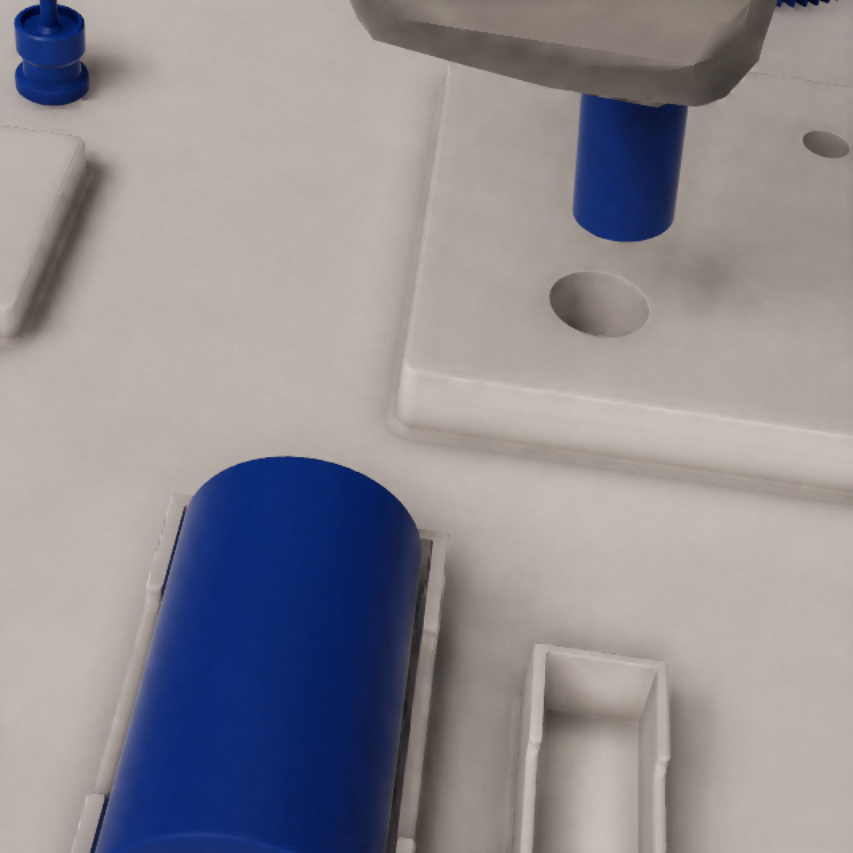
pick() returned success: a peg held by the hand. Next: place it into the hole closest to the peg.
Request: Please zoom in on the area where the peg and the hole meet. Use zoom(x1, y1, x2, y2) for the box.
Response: zoom(423, 0, 853, 430)
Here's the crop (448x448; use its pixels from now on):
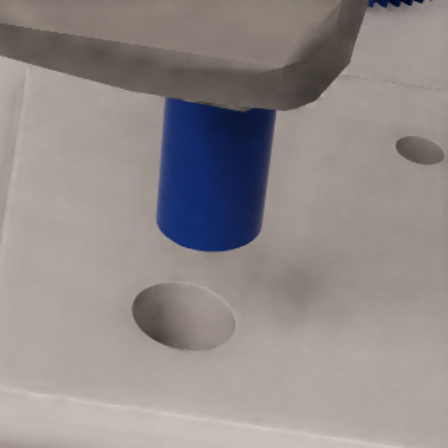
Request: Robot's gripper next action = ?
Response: Swing the peg's back end 7° right, pivoting on its bottom. Shift the peg 2.9 mm away from the camera. Then guide it straight in.
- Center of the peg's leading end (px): (208, 222)
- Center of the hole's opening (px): (184, 315)
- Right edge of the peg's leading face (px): (261, 229)
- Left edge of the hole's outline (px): (133, 302)
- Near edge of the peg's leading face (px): (201, 253)
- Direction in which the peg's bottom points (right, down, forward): [0.00, 0.73, 0.68]
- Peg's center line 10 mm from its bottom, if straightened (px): (222, 168)
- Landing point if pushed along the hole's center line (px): (182, 326)
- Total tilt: 7°
